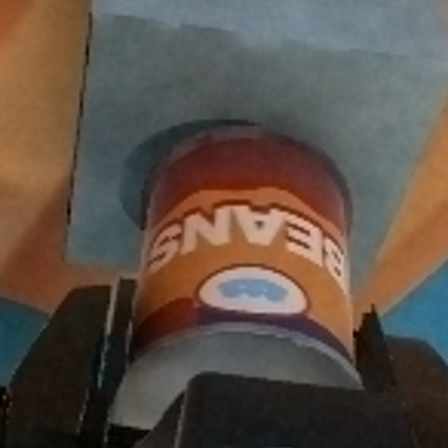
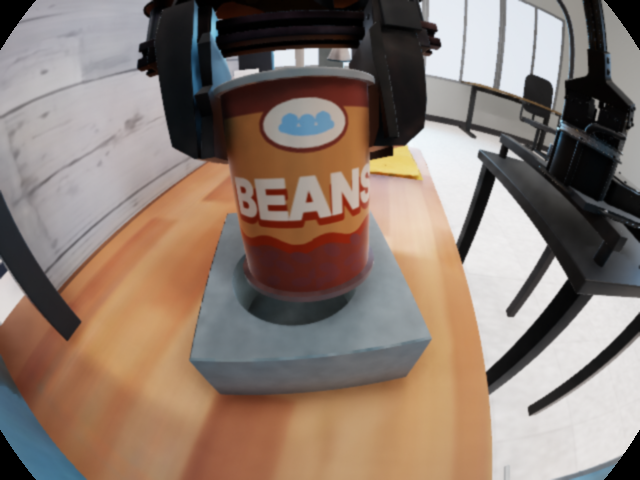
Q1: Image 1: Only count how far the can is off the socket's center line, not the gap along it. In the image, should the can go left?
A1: Yes

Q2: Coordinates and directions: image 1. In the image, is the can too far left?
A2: No

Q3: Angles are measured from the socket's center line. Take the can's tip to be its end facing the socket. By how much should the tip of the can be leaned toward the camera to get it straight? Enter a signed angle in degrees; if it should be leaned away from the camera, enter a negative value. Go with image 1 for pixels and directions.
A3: 11°

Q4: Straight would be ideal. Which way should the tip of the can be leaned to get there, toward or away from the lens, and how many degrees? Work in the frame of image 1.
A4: Toward the lens, 11°
